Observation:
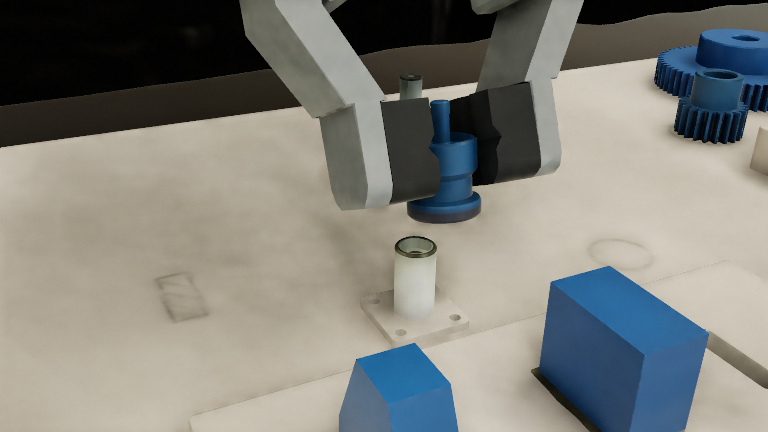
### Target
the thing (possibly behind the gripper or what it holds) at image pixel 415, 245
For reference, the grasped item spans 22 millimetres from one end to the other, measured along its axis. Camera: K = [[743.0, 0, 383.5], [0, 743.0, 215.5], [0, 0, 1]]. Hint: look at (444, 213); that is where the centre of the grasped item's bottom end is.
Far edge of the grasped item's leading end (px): (444, 203)
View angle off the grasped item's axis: 74°
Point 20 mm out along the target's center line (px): (418, 151)
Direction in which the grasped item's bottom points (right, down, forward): [0.06, 0.96, 0.28]
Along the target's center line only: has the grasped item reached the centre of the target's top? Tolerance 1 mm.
No
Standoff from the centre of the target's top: 6.5 mm
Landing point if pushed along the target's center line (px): (442, 242)
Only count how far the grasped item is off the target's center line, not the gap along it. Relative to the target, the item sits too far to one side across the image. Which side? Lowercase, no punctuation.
right
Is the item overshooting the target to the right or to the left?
right
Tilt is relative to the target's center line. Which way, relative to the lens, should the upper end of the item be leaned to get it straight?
Toward the lens
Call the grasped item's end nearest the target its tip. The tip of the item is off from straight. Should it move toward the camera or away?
away
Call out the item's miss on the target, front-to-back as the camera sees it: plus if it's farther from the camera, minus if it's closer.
+1.5 mm
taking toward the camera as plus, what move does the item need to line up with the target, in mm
+1.5 mm
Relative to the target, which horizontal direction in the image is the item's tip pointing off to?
Right
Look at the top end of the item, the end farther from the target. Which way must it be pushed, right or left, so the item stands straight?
Right
